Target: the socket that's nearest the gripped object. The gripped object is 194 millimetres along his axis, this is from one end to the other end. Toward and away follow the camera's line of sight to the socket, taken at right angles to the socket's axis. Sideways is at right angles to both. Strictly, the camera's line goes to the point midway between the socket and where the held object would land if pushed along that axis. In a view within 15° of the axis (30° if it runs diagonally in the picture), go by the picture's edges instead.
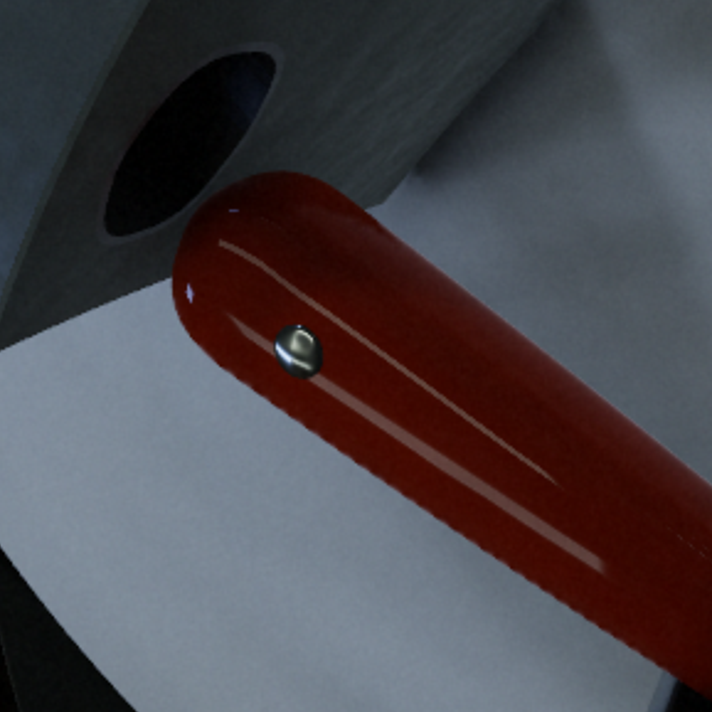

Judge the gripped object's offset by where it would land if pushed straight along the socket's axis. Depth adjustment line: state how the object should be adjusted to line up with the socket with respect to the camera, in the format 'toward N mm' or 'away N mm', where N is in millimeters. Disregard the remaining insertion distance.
toward 6.9 mm
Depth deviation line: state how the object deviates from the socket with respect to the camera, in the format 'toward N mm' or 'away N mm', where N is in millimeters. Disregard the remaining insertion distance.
away 6.9 mm
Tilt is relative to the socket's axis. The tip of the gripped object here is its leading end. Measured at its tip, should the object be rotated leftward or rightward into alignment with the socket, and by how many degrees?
Rightward, 10.7°
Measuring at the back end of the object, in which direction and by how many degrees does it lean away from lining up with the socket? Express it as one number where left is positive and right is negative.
-10.7°
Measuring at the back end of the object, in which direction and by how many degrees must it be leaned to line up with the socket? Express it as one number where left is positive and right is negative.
+10.7°
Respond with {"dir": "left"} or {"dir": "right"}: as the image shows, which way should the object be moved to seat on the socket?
{"dir": "right"}
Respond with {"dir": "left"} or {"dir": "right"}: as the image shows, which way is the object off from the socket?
{"dir": "left"}
